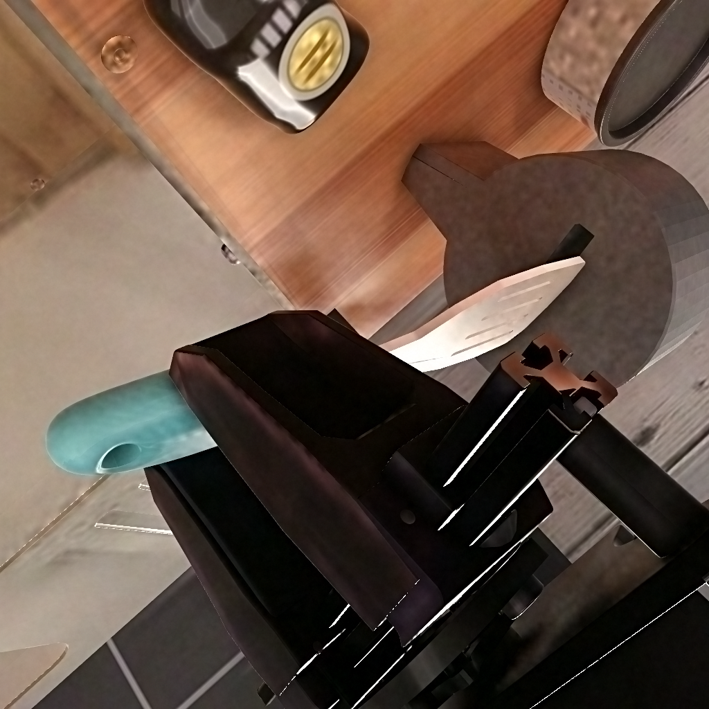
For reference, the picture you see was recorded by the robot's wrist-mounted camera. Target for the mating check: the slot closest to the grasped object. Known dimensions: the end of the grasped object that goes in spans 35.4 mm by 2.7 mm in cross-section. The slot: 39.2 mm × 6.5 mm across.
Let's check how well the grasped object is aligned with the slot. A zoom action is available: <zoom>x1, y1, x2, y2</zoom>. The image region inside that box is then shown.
<zoom>280, 110, 650, 480</zoom>
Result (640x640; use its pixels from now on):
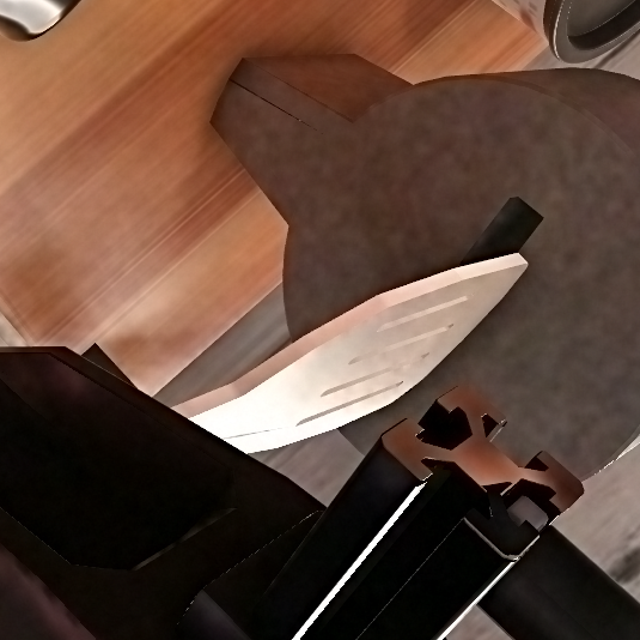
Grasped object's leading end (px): (467, 326)
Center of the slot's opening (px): (456, 299)
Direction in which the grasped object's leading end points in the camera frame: [0.70, -0.22, 0.68]
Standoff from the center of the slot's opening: 0.05 cm
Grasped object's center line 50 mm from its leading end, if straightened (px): (291, 395)
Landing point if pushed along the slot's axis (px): (468, 325)

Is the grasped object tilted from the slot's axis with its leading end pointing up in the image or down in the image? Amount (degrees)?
Down, 2 degrees

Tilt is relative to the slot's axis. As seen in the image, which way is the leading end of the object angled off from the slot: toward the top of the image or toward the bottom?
bottom

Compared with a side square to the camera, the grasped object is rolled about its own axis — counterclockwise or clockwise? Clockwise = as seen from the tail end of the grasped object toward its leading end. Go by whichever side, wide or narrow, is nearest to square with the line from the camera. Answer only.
Counterclockwise

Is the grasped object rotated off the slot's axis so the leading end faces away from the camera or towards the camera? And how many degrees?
Towards, 1 degree

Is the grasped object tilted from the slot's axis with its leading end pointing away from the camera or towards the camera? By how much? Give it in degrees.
Towards, 1 degree

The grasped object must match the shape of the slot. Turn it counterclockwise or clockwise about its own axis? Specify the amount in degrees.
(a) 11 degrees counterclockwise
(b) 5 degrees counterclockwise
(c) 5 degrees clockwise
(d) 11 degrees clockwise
b

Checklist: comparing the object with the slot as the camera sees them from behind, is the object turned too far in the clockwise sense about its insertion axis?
Yes
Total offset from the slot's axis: 0.48 cm
